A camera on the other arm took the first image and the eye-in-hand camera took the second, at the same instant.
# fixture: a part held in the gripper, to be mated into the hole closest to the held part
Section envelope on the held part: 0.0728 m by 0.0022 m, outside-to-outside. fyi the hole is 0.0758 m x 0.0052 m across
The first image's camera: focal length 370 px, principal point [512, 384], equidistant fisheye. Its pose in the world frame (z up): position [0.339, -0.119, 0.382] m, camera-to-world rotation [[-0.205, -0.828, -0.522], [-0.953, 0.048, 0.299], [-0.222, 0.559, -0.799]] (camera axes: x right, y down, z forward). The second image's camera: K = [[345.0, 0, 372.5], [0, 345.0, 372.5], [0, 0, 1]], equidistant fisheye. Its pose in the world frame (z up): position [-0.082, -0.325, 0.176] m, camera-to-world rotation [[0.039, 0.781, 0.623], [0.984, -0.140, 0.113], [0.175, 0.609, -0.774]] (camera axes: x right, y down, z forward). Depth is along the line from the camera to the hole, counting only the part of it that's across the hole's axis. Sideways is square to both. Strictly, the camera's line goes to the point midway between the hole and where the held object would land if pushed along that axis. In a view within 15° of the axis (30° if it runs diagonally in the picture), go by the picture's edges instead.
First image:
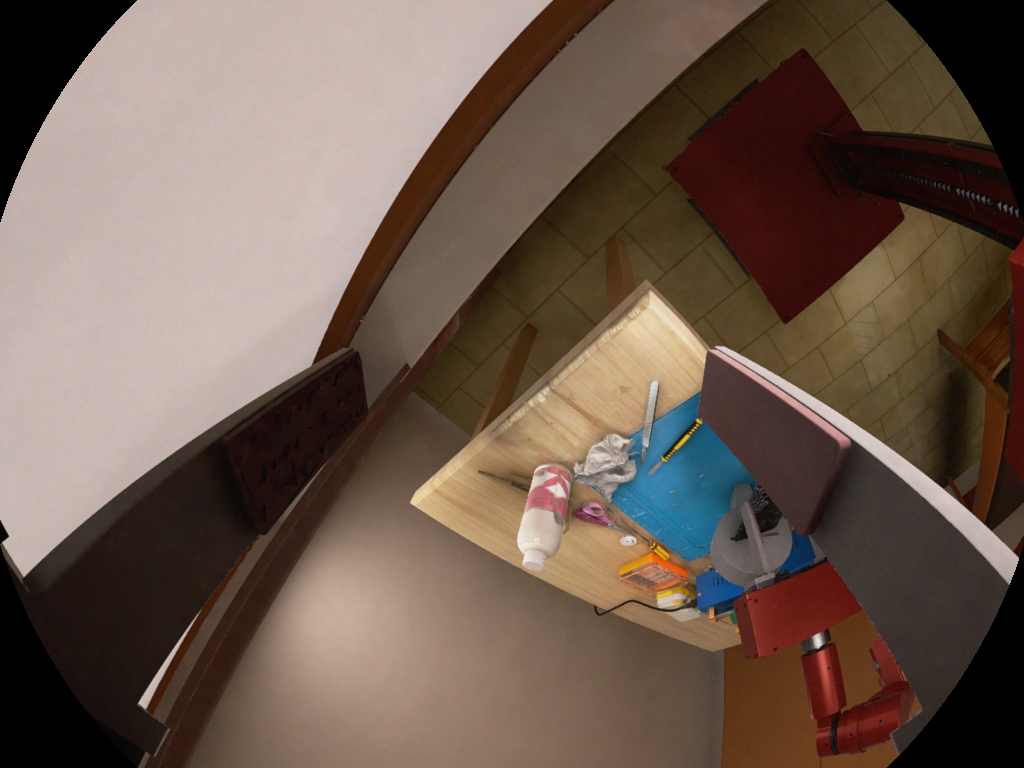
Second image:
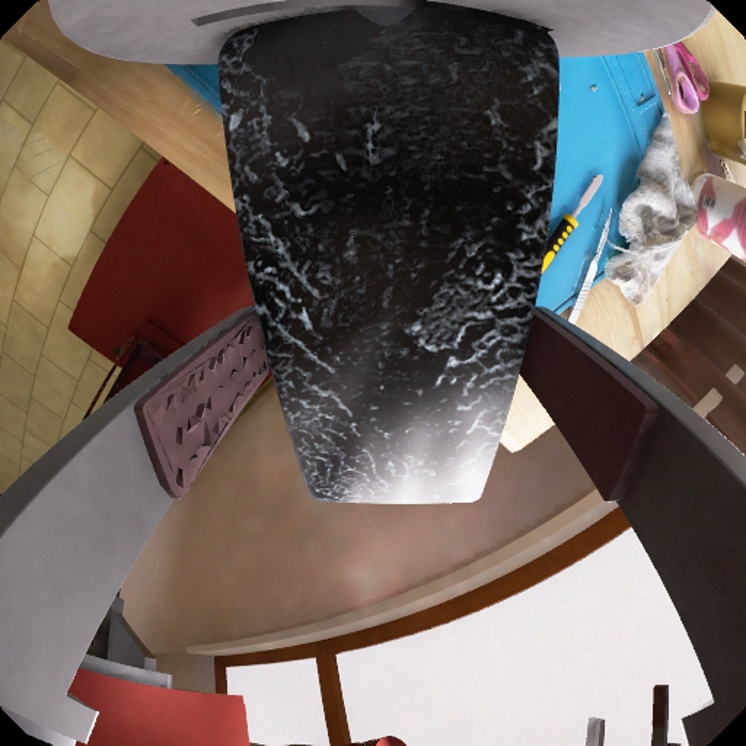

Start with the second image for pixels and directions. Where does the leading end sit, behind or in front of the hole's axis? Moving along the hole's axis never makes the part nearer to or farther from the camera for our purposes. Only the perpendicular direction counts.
behind

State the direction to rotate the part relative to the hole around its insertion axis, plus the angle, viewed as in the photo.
clockwise, 13°

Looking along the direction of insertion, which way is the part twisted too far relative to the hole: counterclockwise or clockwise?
counterclockwise

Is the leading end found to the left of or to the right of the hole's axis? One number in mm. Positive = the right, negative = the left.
-0.2

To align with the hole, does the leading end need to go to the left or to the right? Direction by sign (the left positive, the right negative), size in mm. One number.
-0.2

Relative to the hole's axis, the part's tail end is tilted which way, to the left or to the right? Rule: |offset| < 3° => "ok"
ok

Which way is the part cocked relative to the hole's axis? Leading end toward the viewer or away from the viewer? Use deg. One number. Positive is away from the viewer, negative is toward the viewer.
+1
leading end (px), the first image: [754, 534]
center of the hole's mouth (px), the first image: [755, 536]
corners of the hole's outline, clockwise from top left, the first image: [730, 537], [778, 532], [778, 535], [730, 540]
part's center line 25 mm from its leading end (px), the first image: [759, 524]
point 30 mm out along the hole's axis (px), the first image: [760, 524]
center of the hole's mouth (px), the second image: [386, 1]
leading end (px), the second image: [385, 8]
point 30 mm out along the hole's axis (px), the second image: [391, 129]
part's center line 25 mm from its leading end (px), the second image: [390, 112]
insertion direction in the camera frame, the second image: [-0.04, -0.78, -0.62]
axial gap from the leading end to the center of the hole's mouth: 1.1 mm
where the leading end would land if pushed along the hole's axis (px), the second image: [385, 4]
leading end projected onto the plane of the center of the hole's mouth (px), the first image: [754, 535]
